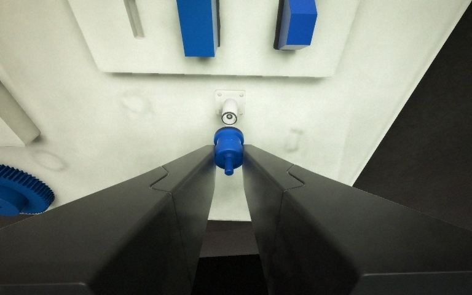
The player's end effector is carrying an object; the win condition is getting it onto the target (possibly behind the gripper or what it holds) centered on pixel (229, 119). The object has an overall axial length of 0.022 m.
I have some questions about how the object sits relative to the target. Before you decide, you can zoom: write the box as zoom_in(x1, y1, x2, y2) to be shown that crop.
zoom_in(180, 110, 280, 210)
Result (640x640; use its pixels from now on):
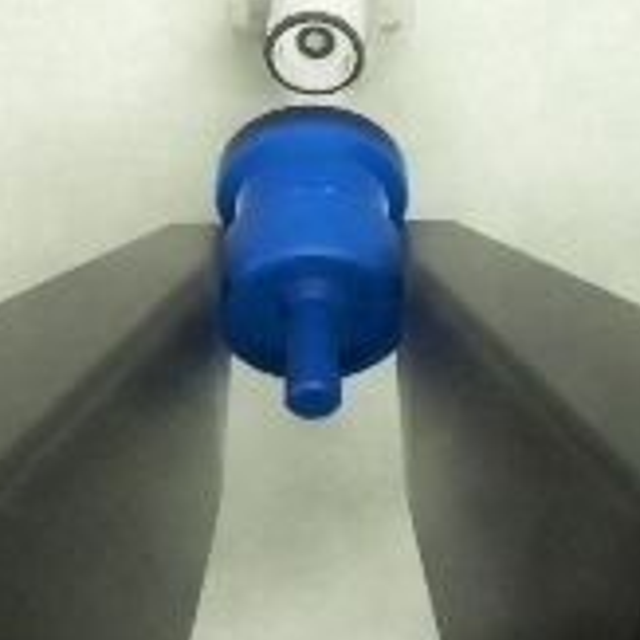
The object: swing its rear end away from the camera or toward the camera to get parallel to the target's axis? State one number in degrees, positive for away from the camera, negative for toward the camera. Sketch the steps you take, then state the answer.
If it were straight, the object would be seen about 40° from end-on
It's seen about 40° from end-on
Its rear end leans 40 - 40 = 0°
Answer: 0
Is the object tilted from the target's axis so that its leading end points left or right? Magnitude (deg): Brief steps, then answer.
Leading end at [312, 176]
20 mm back along its center line: [312, 378]
If it were straight, that would be at [295, 375]
The difference has a component of 17.6 px right
At about 15.61 px/mm, that's 17.6 / 15.61 = 1.1 mm
Its rear end leans asin(1.1 / 20) = 3° that way, so its leading end points left
Answer: Left, 3 deg
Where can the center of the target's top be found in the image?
[314, 57]
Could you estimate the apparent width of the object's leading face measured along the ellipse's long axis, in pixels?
190 px
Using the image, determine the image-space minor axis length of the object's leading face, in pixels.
145 px
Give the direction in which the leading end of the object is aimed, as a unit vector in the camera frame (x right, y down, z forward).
[-0.03, -0.68, 0.73]
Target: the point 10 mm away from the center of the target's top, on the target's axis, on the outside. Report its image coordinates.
[307, 130]
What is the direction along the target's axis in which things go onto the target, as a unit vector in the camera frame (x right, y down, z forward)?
[0.03, -0.67, 0.74]
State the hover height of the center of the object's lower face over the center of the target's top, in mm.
15.0 mm
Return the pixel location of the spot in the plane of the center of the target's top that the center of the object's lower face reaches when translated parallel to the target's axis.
[321, 62]
